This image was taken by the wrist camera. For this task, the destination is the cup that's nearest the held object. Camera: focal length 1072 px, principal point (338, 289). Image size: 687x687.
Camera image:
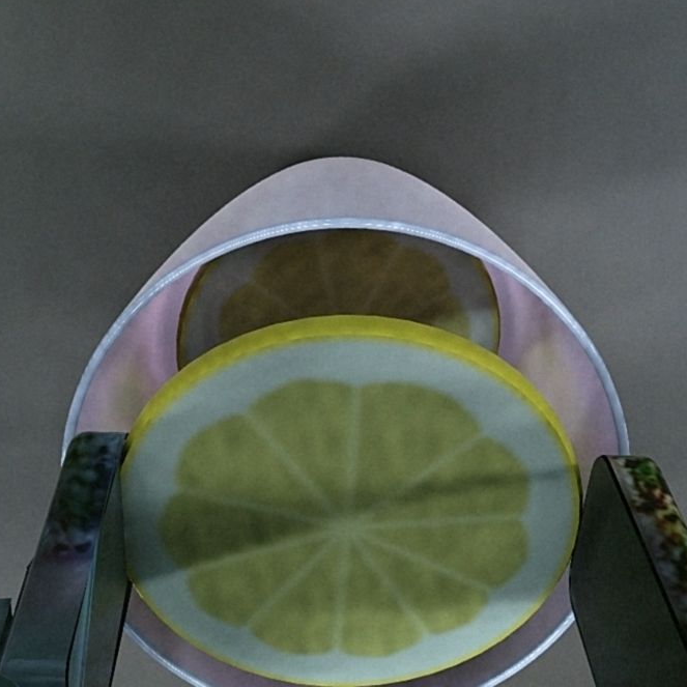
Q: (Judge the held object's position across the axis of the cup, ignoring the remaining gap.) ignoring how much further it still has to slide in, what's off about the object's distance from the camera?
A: it's too close
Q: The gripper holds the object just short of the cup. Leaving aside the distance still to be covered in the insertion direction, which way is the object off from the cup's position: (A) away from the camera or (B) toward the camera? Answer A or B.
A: B
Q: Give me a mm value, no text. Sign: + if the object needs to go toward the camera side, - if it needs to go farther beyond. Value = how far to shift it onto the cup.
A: -1
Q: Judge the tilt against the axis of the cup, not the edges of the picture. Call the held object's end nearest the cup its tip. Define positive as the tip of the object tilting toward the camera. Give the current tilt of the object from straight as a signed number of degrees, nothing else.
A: 11
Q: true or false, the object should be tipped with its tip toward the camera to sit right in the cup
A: false
